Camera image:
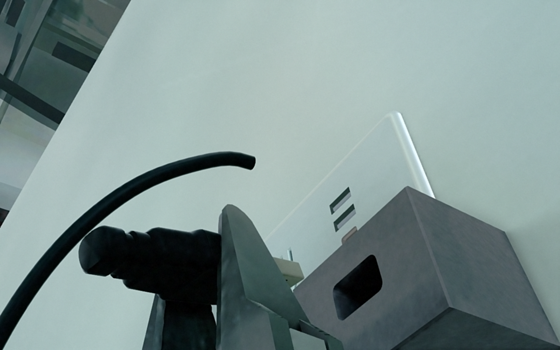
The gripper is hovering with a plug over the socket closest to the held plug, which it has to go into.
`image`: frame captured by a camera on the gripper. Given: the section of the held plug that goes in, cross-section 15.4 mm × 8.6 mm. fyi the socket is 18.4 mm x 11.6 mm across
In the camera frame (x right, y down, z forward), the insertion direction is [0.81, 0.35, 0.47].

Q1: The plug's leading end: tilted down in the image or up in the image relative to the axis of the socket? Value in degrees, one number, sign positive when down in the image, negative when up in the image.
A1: -5
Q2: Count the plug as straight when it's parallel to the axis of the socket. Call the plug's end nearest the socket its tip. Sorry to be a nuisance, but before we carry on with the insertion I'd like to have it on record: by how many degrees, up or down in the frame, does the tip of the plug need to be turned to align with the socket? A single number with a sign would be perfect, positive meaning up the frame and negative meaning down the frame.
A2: -5°
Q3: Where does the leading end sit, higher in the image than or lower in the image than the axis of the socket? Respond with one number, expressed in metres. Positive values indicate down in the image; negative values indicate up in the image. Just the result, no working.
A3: 0.0045
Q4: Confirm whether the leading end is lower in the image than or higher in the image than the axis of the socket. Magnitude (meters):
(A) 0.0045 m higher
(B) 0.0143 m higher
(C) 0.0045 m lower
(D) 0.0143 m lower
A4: C
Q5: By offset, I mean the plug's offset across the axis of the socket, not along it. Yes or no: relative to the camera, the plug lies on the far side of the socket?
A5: No
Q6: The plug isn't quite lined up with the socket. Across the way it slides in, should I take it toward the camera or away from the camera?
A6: away
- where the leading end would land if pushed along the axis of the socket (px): (366, 309)
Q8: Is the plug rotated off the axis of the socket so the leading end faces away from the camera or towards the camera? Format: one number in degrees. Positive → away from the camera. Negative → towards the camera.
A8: 21
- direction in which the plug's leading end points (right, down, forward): [0.61, 0.24, 0.76]
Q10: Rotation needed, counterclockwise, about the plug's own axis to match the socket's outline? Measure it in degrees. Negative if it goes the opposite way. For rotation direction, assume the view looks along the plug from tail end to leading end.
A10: 2
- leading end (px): (283, 282)
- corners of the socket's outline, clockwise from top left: (331, 288), (373, 251), (384, 287), (339, 324)
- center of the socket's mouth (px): (356, 287)
